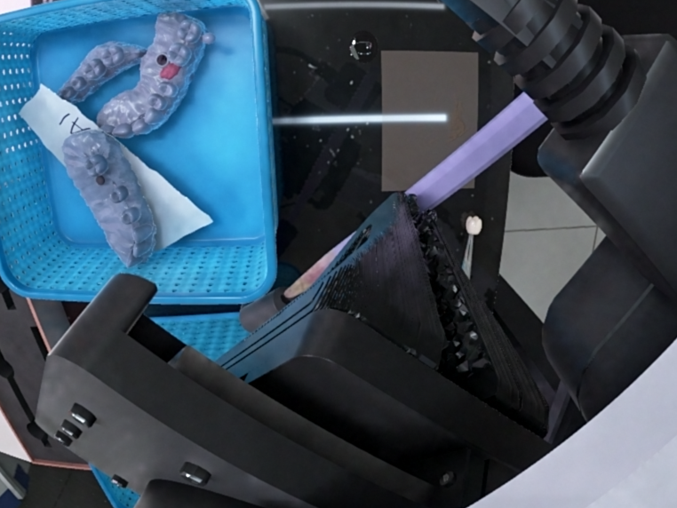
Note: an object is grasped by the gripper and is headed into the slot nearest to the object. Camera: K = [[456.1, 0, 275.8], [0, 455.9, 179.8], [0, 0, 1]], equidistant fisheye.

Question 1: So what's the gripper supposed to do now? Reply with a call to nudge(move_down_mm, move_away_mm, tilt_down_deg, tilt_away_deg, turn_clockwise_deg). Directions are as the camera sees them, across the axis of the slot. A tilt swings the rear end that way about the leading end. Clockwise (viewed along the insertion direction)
nudge(2.2, -0.8, 3, 7, 0)
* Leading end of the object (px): (286, 296)
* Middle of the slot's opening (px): (286, 301)
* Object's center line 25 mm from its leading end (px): (314, 276)
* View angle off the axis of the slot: 40 degrees
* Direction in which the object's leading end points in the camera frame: [-0.44, 0.51, 0.74]
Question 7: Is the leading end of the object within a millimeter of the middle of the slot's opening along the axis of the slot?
Yes
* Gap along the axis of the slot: 0.0005 m
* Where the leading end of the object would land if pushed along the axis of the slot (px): (285, 296)
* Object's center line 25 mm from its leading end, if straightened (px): (321, 277)
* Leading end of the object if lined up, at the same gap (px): (287, 301)
